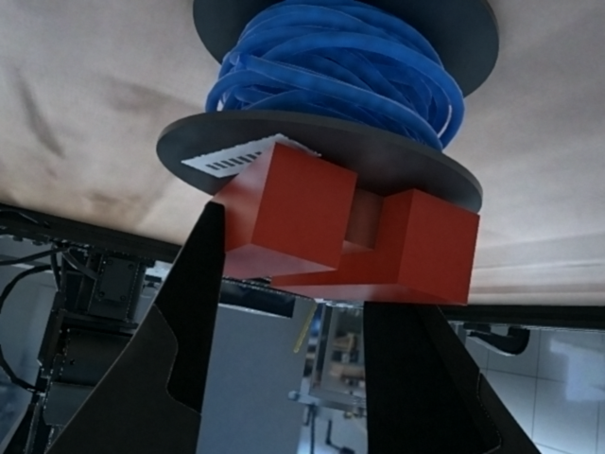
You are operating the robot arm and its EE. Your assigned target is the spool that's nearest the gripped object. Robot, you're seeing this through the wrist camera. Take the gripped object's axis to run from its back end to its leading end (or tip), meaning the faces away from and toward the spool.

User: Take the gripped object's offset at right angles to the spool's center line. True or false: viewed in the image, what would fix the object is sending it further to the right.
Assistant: False

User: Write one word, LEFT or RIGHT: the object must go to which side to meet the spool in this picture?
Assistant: LEFT

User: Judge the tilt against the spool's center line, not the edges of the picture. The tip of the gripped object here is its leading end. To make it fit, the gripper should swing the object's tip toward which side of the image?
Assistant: Left

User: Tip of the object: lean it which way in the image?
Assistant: Left

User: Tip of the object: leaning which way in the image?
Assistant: Right

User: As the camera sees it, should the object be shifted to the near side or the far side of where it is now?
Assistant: the near side
